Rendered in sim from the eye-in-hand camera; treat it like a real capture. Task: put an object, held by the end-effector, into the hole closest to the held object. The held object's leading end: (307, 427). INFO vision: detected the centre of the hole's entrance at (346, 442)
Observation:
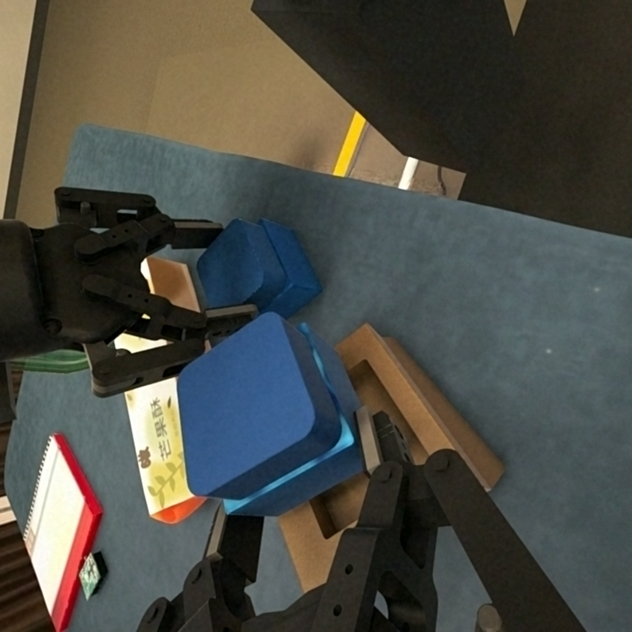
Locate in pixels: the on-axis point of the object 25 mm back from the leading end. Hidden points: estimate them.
(282, 416)

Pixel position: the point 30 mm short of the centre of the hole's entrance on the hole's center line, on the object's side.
(319, 434)

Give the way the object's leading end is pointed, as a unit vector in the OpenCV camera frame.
[0.47, 0.45, 0.76]

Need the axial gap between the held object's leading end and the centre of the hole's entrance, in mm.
13.3

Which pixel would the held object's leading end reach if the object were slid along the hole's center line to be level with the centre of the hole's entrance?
(319, 431)

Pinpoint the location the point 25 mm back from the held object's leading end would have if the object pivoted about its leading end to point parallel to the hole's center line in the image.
(281, 419)

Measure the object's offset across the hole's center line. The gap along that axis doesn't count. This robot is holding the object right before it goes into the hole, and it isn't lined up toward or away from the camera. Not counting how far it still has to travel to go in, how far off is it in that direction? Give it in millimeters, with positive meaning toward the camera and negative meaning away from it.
-17.3 mm

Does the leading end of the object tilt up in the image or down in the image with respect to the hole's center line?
down

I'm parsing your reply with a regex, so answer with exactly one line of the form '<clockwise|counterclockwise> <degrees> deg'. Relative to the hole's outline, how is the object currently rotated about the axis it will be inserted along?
clockwise 5 deg

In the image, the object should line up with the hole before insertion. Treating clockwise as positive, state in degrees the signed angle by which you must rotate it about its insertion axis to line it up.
-5°
